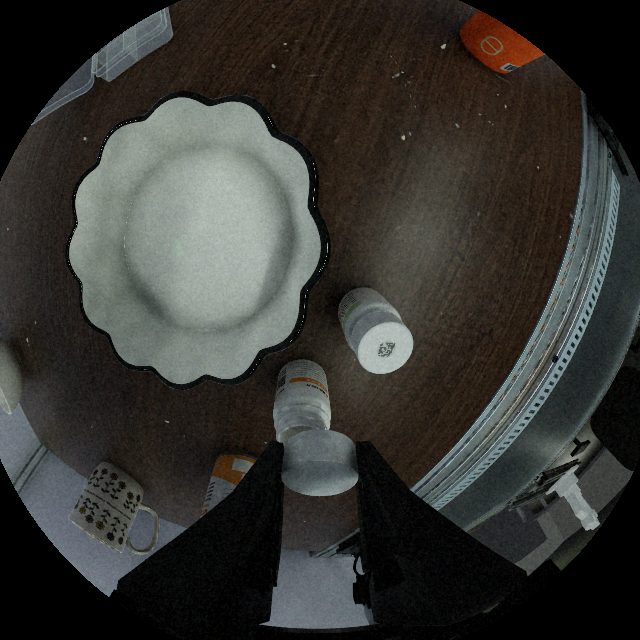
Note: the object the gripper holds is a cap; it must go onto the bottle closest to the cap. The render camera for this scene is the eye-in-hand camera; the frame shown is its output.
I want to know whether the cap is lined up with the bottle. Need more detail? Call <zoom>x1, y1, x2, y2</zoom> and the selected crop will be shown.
<zoom>250, 360, 400, 510</zoom>
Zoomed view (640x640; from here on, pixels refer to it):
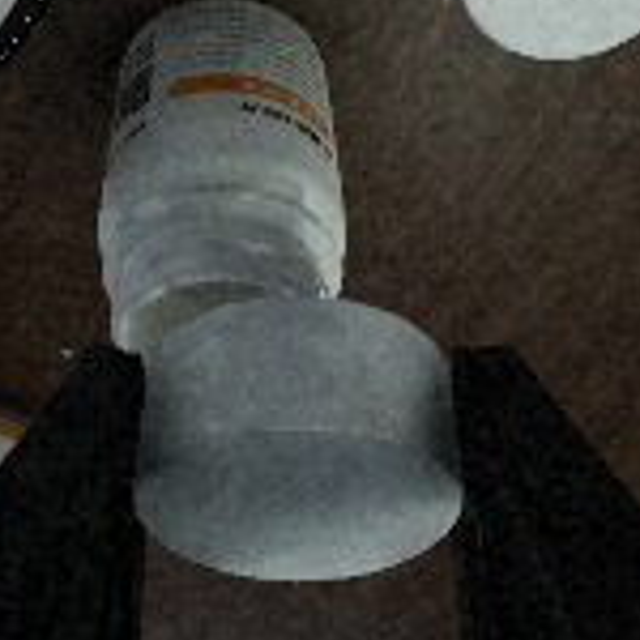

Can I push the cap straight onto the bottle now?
Not yet. Swing the cap's rear end 3° right, pivoting on its leading end. Shift the cap 8 mm left and 13 mm away from the camera. Then guide it straight on.
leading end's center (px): [298, 389]
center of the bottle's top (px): [222, 344]
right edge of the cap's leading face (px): [449, 386]
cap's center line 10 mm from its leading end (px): [298, 473]
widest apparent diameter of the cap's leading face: 303 px
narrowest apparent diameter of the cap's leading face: 172 px
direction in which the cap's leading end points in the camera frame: [0.00, -0.38, 0.93]
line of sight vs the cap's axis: 54°
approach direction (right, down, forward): [-0.06, -0.37, 0.93]
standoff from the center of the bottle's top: 17 mm
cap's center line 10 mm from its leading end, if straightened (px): [304, 472]
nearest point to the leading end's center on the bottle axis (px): [222, 460]
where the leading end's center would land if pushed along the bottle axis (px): [289, 270]
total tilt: 3°
